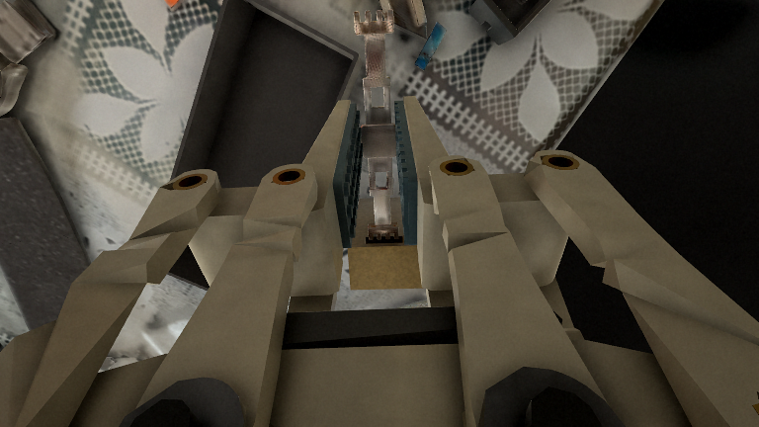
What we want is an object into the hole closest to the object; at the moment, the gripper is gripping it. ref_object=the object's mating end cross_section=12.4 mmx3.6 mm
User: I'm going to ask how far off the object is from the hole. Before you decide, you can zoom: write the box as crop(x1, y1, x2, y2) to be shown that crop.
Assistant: crop(330, 110, 490, 270)
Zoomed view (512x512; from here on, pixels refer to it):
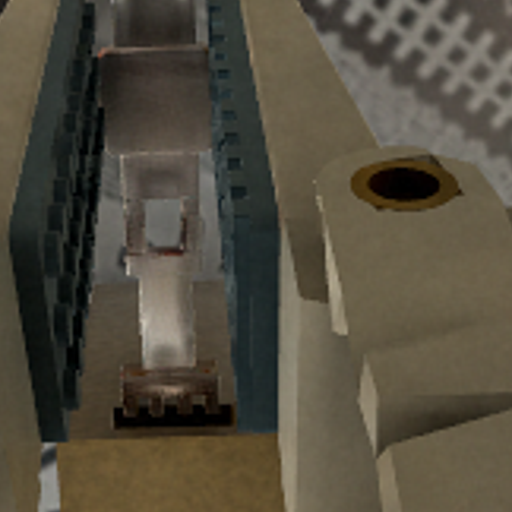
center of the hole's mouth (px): (172, 415)
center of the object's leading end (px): (171, 410)
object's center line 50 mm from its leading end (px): (153, 18)
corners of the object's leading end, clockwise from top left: (124, 405), (217, 401), (219, 414), (123, 418)
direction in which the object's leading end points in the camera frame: [0.04, 0.90, 0.43]
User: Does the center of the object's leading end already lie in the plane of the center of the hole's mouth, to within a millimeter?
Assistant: yes
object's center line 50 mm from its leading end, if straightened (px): (158, 12)
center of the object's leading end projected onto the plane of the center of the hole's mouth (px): (171, 416)
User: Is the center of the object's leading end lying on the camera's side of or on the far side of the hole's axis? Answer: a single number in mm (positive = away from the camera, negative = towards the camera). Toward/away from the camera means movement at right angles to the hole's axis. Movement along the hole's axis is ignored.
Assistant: -0.2
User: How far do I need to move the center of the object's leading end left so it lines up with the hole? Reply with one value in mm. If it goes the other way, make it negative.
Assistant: -0.1
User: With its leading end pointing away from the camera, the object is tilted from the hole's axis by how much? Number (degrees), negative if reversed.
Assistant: 7.0
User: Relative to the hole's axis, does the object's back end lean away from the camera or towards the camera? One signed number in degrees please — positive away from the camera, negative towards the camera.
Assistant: -7.0
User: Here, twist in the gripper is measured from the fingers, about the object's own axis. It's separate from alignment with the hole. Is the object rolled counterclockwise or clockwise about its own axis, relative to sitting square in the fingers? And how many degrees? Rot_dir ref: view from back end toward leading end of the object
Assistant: counterclockwise, 0.9°
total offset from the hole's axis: 0.2 mm
